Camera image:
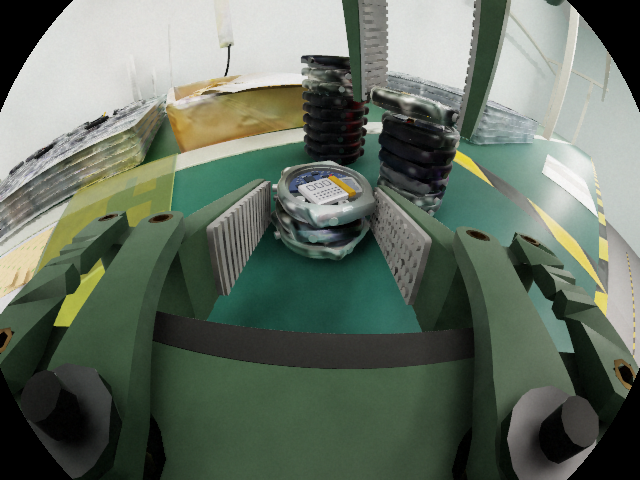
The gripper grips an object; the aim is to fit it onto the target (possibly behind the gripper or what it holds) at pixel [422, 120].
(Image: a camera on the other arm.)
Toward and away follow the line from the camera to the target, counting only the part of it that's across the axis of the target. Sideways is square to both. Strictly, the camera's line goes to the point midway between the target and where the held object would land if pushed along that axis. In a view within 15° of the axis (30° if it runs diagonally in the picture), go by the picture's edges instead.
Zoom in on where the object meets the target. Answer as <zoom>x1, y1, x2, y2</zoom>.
<zoom>290, 30, 470, 210</zoom>
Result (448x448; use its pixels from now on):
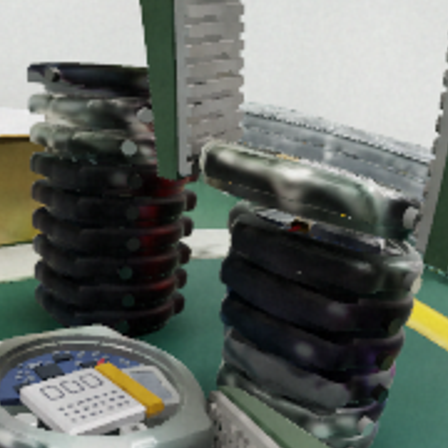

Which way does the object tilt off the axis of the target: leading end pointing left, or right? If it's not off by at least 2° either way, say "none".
none

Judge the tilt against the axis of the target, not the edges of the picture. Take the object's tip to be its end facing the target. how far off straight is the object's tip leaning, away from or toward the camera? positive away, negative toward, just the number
-4°

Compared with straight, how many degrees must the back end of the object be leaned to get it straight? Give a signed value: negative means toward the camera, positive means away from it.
-4°

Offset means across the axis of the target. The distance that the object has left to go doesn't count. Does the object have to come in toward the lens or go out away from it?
out

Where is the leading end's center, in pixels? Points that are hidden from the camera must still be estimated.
(306, 207)

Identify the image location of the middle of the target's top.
(330, 224)

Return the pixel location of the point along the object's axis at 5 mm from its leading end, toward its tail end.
(311, 184)

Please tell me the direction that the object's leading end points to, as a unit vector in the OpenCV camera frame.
[-0.10, 0.76, 0.65]

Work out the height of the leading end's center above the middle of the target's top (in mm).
4.6 mm

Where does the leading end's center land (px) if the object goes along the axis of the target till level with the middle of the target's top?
(301, 228)
